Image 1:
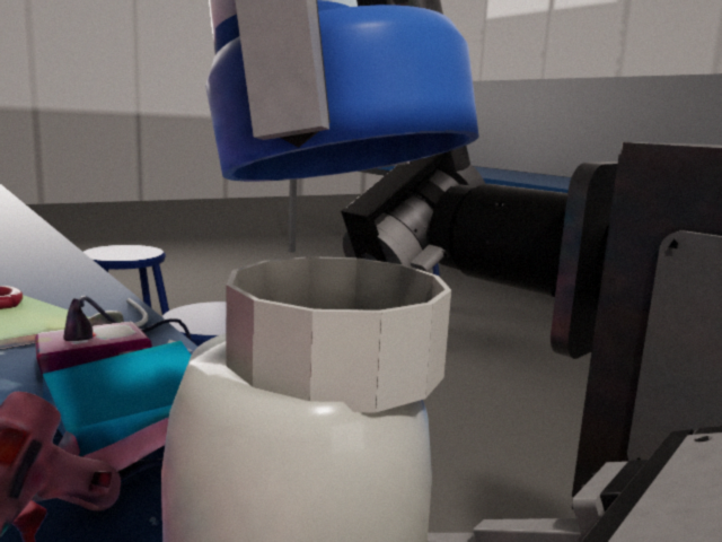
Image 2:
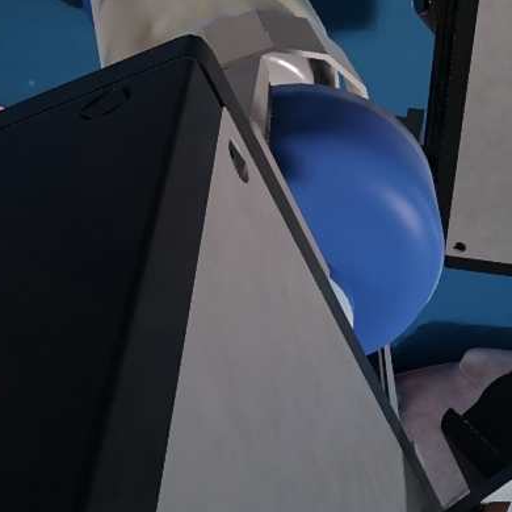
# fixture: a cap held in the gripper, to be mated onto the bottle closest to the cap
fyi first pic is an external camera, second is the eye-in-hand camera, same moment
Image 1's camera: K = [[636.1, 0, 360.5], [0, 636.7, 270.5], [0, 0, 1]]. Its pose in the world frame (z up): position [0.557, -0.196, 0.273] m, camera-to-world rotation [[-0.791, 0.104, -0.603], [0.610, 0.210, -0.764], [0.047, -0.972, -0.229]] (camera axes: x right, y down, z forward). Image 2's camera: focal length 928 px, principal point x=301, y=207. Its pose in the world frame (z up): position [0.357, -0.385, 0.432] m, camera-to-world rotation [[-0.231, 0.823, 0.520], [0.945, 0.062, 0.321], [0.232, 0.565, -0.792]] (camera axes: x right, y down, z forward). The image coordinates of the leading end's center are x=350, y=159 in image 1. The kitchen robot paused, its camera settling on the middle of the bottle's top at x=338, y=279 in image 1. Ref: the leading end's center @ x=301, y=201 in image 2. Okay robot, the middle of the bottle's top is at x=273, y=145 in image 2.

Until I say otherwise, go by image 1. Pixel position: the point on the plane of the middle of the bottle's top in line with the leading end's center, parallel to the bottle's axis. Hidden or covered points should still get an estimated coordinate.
x=345, y=278

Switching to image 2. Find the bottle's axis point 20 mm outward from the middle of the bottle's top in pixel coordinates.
x=291, y=188

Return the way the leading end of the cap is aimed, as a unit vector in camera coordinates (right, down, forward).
[0.03, -0.57, 0.82]

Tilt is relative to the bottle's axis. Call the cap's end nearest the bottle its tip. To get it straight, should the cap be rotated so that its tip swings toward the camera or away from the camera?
Toward the camera

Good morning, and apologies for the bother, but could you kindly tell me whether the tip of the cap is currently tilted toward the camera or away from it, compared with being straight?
Away

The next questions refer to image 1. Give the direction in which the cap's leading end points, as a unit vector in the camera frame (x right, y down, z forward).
[0.15, 0.99, 0.05]

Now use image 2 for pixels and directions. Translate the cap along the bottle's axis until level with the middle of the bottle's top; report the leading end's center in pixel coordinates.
x=275, y=137

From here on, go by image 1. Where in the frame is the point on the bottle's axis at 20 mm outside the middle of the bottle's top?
x=341, y=197

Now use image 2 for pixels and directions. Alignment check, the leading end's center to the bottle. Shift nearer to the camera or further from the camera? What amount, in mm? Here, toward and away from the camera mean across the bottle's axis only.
further, 2 mm

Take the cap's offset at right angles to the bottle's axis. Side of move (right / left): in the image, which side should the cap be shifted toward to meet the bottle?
Left

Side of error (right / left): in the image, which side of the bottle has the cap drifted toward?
Right

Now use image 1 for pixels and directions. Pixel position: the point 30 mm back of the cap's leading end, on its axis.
x=331, y=30
